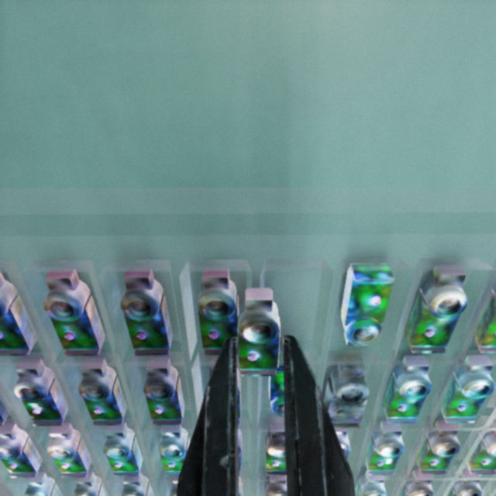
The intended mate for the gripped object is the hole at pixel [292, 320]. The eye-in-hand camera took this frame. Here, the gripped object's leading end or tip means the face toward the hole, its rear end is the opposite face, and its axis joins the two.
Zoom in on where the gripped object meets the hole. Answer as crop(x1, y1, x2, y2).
crop(160, 200, 440, 480)
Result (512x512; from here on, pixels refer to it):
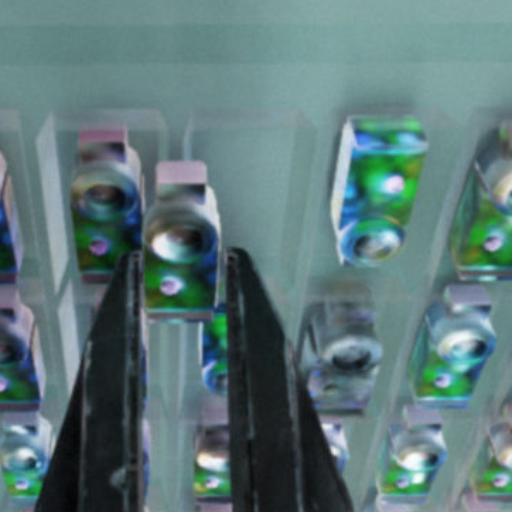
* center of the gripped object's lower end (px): (180, 227)
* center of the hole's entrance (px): (243, 219)
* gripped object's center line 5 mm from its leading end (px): (180, 249)
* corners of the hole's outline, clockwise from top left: (183, 130), (318, 129), (292, 294), (180, 295)
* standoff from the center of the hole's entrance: 0.2 cm
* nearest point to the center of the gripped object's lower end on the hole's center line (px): (243, 226)
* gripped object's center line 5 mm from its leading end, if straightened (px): (180, 249)
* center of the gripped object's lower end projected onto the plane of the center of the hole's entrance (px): (179, 220)
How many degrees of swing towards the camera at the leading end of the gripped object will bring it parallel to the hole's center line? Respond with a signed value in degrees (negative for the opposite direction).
-2
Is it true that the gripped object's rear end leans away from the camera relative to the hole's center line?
yes
